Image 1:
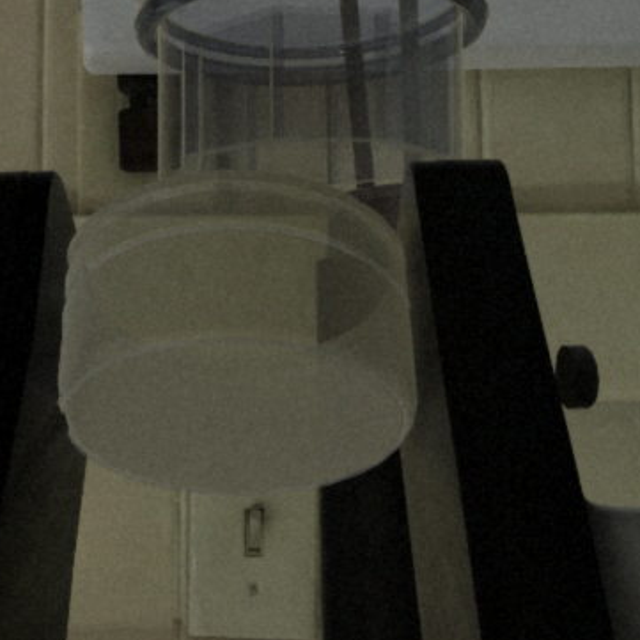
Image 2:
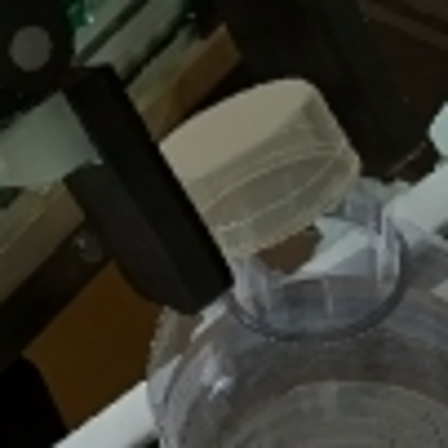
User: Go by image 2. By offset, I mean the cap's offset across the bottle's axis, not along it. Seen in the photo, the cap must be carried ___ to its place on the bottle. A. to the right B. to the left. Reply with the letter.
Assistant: A
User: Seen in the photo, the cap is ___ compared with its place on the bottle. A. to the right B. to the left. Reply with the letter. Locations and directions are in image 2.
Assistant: B
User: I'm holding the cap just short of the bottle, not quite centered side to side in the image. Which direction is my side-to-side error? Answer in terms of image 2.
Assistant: Leftward.
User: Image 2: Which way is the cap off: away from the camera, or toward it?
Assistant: toward
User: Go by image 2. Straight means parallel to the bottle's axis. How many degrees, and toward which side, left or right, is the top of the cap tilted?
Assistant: 17.4 degrees, left
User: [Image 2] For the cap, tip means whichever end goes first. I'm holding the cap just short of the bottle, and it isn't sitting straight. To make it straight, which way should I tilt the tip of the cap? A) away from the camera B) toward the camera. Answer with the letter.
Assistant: A
